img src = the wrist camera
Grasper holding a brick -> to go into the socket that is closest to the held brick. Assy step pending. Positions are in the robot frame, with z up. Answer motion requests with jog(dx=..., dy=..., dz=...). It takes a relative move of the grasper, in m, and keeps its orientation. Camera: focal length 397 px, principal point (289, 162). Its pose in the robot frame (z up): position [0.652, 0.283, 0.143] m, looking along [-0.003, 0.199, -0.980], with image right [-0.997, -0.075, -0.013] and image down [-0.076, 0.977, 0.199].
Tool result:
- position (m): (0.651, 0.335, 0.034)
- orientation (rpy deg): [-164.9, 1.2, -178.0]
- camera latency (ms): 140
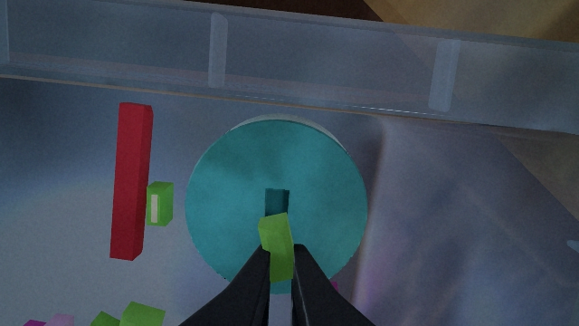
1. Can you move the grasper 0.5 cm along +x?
jog(dx=0.005, dy=0.000, dz=0.000)
